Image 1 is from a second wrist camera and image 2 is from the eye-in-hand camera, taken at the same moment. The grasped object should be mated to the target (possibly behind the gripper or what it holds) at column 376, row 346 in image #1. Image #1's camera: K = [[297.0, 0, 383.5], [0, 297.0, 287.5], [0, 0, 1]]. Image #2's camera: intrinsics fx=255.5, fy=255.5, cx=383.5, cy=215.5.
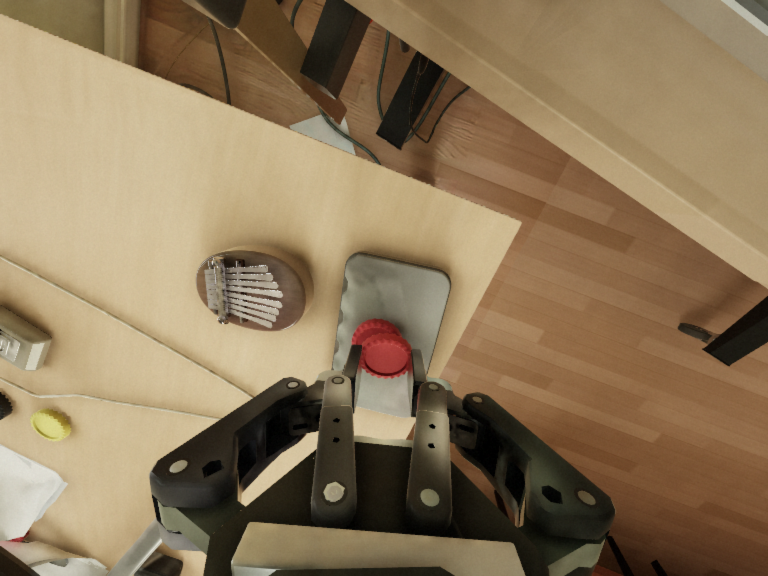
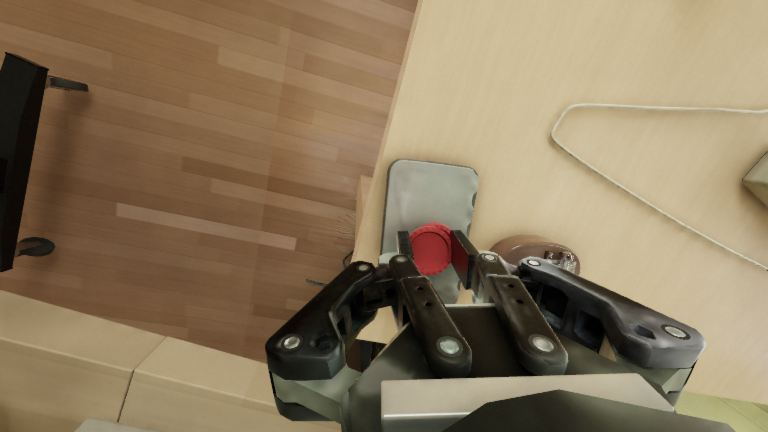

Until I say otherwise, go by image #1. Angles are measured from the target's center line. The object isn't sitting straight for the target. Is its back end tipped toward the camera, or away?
Away
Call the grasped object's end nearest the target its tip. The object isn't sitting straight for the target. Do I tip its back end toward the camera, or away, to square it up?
Toward
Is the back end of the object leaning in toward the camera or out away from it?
away
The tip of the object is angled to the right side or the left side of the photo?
It is angled to the left side.
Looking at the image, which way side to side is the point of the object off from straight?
Left
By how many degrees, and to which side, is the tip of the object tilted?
6° to the left
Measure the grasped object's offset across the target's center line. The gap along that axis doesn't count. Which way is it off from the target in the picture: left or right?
Right
